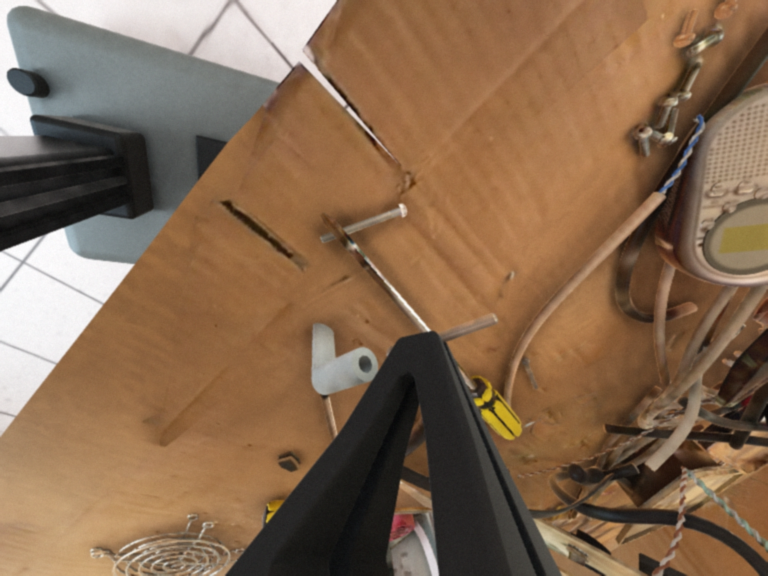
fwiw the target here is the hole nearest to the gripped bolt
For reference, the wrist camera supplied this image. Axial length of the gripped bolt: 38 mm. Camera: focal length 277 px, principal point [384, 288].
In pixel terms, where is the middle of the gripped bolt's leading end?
[388, 356]
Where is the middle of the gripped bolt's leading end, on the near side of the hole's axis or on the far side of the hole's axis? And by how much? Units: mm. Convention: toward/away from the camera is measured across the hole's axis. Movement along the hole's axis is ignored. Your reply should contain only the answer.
Near side, 0.1 mm
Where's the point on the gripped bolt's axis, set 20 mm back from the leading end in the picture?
[440, 337]
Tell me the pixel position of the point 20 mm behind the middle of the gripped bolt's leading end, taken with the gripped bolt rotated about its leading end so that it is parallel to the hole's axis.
[434, 339]
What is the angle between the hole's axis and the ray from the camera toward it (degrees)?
42.2 deg
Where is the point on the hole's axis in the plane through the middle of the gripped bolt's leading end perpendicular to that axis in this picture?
[388, 355]
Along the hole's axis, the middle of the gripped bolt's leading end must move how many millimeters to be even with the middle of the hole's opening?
12.7 mm
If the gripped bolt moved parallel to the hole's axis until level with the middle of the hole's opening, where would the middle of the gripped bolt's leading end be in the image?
[365, 365]
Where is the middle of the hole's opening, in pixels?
[365, 363]
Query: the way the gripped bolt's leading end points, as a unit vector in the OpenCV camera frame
[-0.81, 0.41, 0.42]
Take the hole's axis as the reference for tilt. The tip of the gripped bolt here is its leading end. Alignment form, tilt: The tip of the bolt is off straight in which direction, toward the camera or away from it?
The tip is off straight by 13.7° toward the camera.
